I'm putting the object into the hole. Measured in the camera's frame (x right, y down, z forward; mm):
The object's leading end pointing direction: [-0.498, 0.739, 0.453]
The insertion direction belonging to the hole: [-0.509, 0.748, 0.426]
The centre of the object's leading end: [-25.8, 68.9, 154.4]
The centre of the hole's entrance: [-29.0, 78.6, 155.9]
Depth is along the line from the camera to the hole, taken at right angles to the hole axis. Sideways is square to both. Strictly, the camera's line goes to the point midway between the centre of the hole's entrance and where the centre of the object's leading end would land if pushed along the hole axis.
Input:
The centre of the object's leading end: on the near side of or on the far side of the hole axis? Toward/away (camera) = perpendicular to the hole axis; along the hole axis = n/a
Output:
far side
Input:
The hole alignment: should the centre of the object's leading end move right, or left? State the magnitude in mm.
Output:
right, 3 mm
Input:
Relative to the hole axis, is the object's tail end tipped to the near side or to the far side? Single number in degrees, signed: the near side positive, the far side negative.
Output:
2
